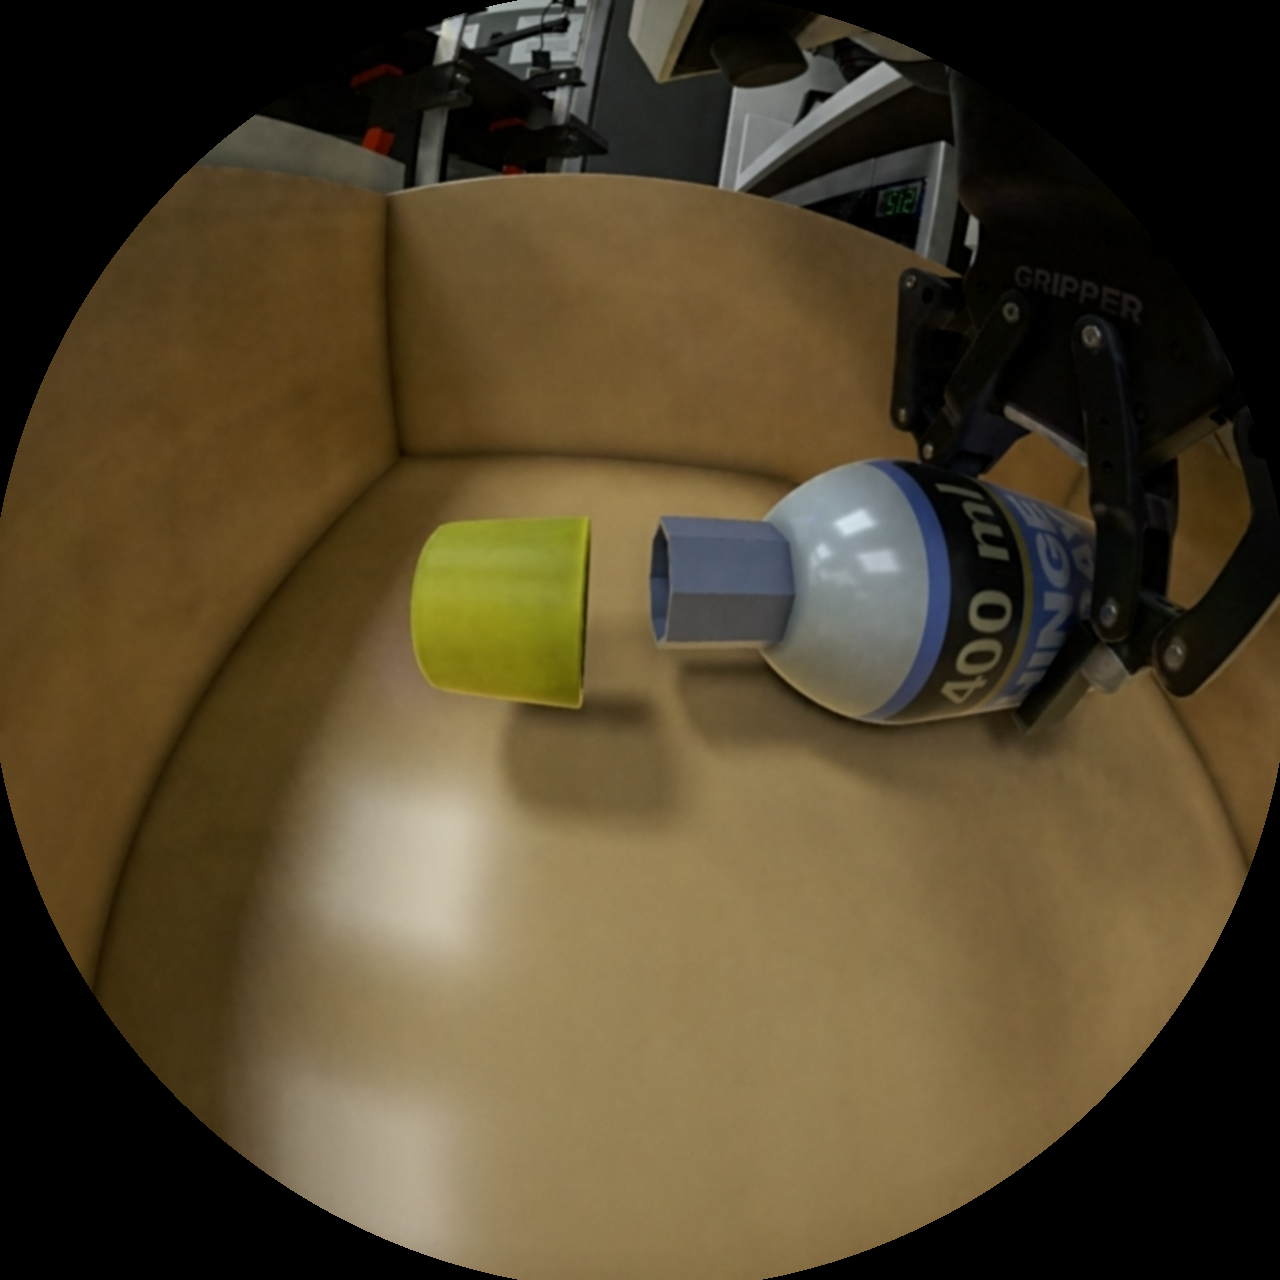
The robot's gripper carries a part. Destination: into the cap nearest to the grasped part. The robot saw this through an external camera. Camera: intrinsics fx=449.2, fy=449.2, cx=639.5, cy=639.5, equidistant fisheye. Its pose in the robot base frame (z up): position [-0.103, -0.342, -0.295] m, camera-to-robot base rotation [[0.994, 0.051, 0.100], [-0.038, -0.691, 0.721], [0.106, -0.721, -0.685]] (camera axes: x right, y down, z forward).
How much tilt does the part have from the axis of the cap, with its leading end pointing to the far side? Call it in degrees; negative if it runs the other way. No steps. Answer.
-2

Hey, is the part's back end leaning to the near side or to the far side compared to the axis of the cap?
Far side

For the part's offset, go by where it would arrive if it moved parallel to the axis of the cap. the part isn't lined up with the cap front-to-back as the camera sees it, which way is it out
back, away from the camera

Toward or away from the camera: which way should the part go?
Toward the camera

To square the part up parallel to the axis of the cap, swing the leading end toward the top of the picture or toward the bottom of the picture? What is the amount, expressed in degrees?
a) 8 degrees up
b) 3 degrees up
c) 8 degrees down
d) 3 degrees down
b

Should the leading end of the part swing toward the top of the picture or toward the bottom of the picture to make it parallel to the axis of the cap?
Up

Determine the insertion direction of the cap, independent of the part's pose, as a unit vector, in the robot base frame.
[-1.00, 0.00, 0.00]

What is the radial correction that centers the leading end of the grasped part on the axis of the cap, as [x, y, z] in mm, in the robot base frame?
[0.0, -14.3, 3.2]

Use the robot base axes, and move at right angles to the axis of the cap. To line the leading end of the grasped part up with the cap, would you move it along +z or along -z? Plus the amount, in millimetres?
+z, 3.2 mm
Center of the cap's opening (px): (585,612)
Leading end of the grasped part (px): (658,583)
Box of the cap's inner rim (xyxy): [580, 529, 590, 695]
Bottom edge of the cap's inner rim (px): (581,694)
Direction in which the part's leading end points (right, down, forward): [-0.99, 0.01, -0.12]
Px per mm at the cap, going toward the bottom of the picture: 5.6
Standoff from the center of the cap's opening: 14.5 mm
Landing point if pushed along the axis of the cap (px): (588,579)
